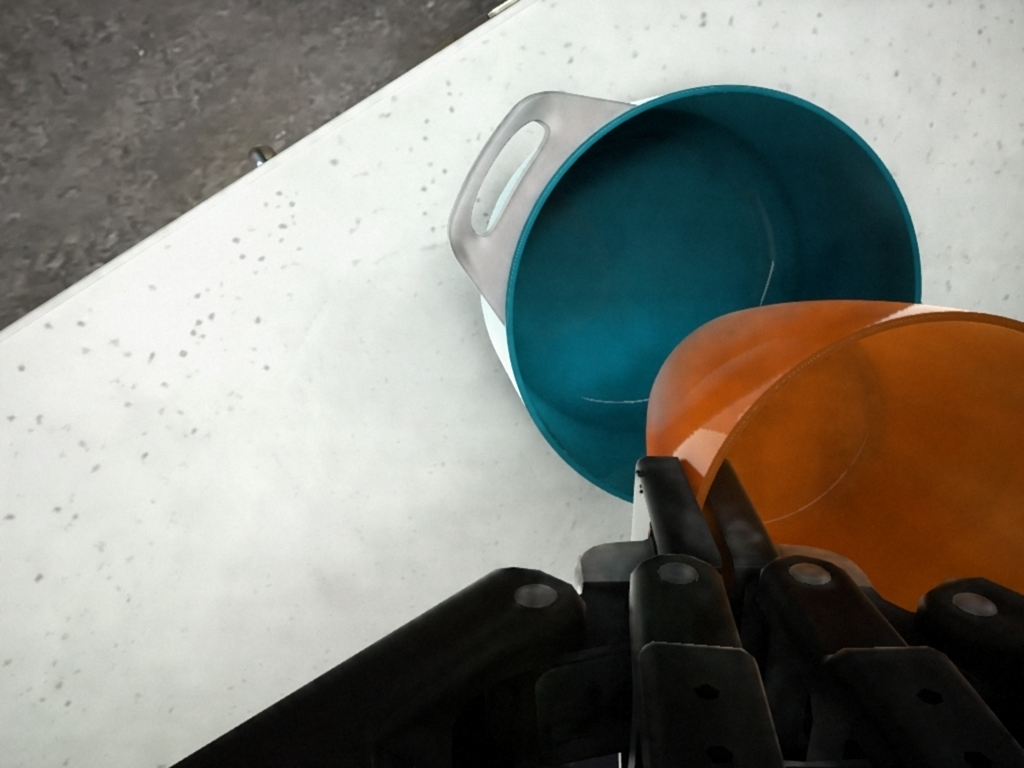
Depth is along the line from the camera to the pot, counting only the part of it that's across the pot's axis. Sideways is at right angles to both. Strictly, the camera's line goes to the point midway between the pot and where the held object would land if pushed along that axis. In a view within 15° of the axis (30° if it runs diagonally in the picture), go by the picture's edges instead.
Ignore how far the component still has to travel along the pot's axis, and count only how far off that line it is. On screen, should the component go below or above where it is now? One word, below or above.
above
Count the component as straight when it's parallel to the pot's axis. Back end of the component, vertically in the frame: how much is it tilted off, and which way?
2.2°, down
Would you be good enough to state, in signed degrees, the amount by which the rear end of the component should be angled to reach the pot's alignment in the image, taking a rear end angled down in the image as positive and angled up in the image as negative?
-2.2°
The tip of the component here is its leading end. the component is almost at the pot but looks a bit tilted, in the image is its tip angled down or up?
its tip is angled up.
